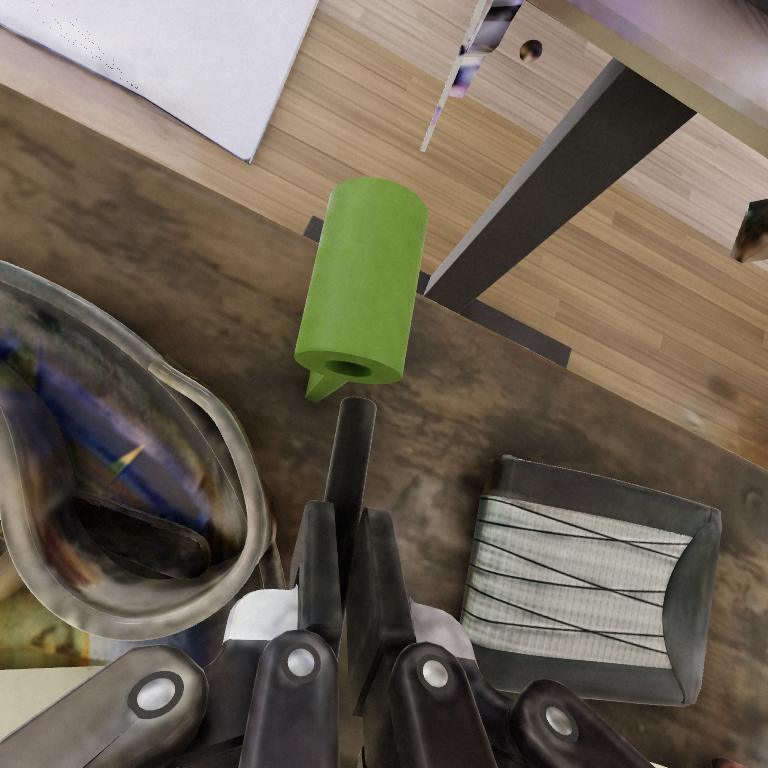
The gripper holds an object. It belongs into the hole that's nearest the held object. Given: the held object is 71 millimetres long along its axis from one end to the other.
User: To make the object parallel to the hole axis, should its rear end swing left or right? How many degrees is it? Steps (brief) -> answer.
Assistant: Leading end at [359, 399]
30 mm back along its center line: [341, 511]
If it were straight, that would be at [339, 510]
The difference has a component of 1.9 px right
At about 3.84 px/mm, that's 1.9 / 3.84 = 0.5 mm
Its rear end leans asin(0.5 / 30) = 1° that way, so its leading end points left
Answer: Left, 1 deg
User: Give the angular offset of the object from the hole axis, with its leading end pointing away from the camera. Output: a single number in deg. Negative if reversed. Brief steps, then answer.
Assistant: If it were straight, the object would be seen about 79° from end-on
It's seen about 78° from end-on
Its rear end leans 79 - 78 = 1° toward the camera, so its leading end points away from the camera
Answer: 1
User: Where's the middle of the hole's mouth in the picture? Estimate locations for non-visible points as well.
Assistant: [348, 369]
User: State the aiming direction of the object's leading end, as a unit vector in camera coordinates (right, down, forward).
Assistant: [0.15, -0.95, 0.26]
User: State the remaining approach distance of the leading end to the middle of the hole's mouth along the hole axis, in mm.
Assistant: 8.8 mm
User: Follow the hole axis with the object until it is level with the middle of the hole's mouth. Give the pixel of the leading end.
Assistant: [365, 369]
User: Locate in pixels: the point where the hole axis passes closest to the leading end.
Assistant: [342, 398]
